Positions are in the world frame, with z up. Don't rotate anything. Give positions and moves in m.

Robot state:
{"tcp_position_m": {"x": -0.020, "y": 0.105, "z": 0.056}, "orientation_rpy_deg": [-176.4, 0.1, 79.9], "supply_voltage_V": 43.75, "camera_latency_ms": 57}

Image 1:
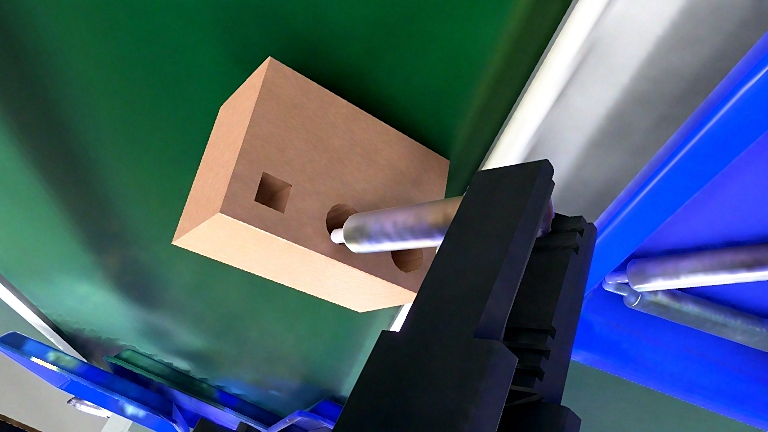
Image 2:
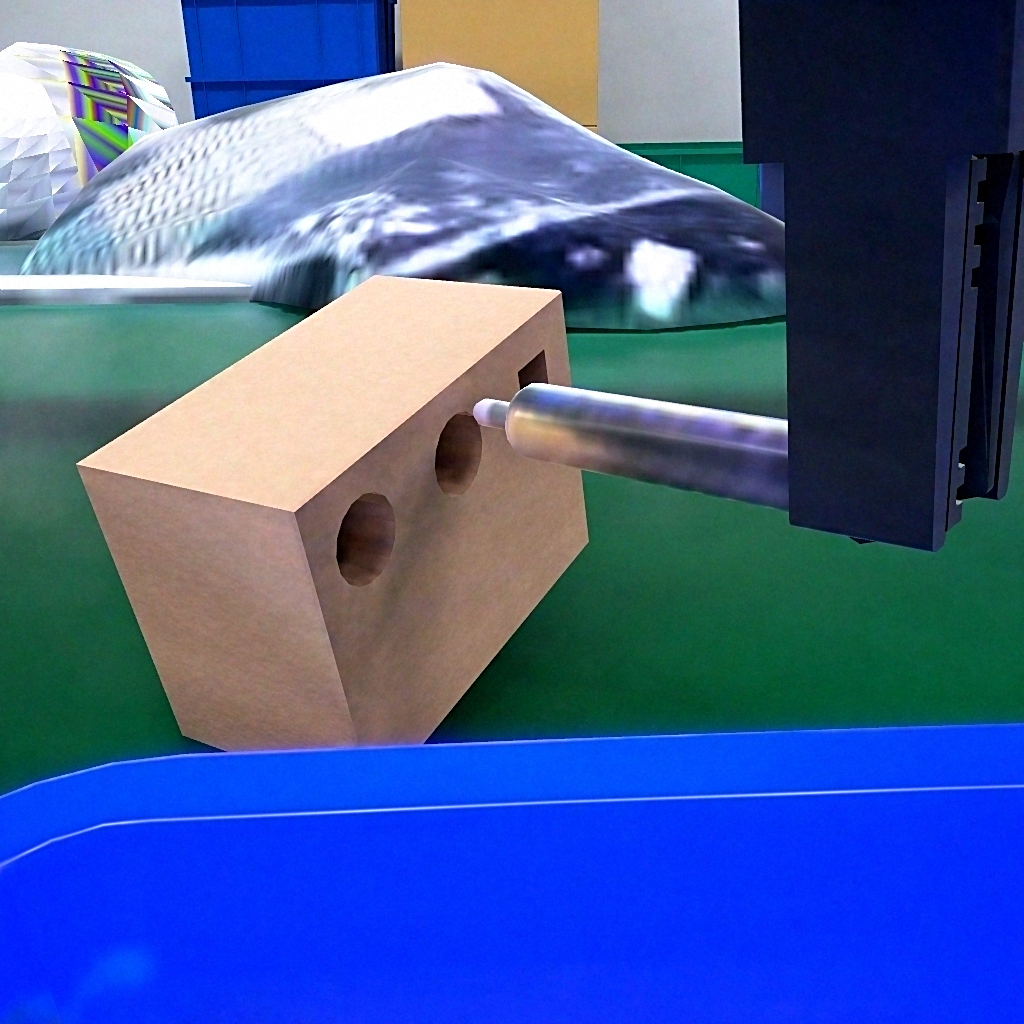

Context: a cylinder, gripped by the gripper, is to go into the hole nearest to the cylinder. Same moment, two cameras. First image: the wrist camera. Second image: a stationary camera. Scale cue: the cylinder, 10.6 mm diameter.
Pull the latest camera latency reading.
57 ms
